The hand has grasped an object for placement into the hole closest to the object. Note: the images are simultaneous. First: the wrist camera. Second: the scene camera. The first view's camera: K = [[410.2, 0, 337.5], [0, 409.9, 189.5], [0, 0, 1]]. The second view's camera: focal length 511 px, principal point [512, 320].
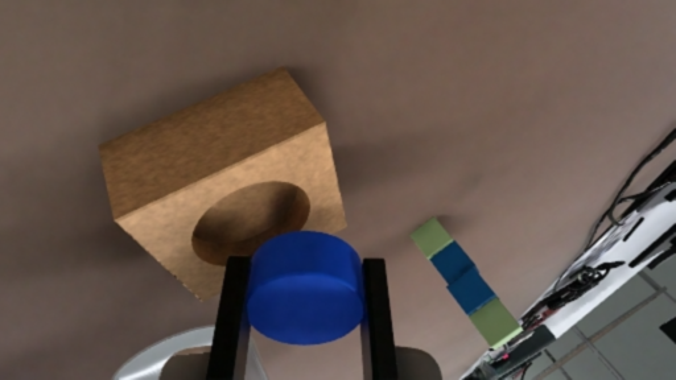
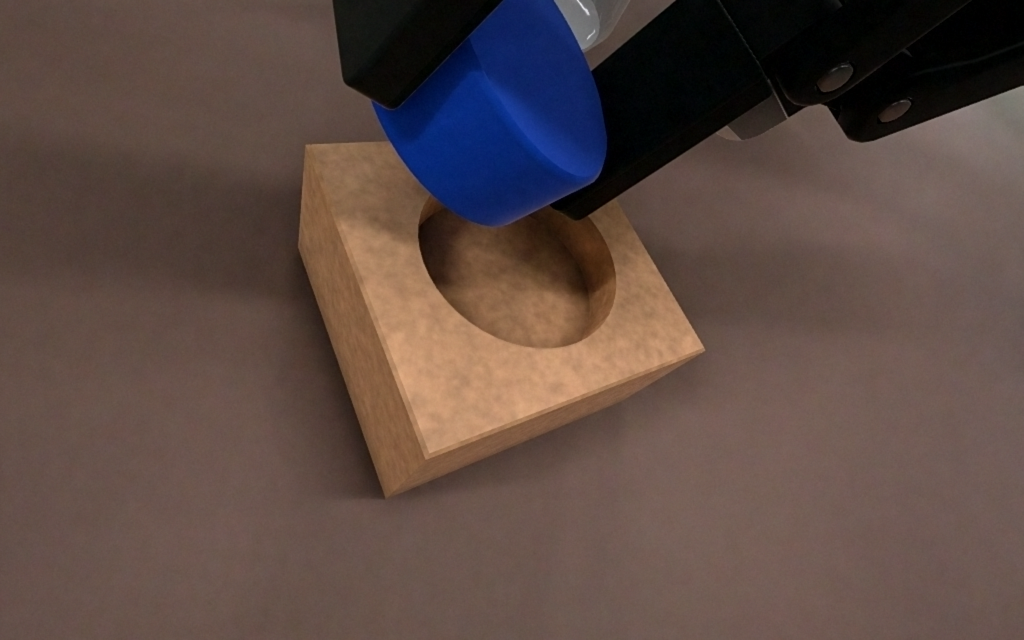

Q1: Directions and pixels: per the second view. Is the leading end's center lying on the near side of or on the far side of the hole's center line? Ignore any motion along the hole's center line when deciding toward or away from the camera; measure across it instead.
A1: far side
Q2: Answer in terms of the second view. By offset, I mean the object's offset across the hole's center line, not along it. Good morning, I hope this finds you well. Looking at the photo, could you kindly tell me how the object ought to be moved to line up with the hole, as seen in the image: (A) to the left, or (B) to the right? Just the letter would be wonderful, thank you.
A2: B
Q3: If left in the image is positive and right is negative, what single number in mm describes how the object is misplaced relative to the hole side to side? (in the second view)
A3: +20.2 mm
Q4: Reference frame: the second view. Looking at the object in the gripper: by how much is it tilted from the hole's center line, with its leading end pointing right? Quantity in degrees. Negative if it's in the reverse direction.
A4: -27
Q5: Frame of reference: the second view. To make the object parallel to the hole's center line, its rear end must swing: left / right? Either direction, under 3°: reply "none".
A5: left
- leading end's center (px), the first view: [306, 270]
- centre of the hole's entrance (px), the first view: [254, 226]
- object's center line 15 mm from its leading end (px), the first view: [305, 307]
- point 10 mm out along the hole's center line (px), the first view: [266, 250]
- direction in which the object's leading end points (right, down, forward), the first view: [-0.03, -0.62, 0.78]
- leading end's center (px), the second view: [460, 117]
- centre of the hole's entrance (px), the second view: [523, 251]
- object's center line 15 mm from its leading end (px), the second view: [531, 67]
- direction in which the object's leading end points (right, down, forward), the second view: [-0.76, 0.26, 0.59]
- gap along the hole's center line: 1.21 cm
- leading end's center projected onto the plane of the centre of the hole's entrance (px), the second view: [440, 168]
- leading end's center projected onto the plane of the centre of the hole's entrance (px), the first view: [292, 244]
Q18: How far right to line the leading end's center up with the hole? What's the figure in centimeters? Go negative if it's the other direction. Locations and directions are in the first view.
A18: -0.85
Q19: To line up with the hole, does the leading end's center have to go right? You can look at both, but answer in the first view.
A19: no
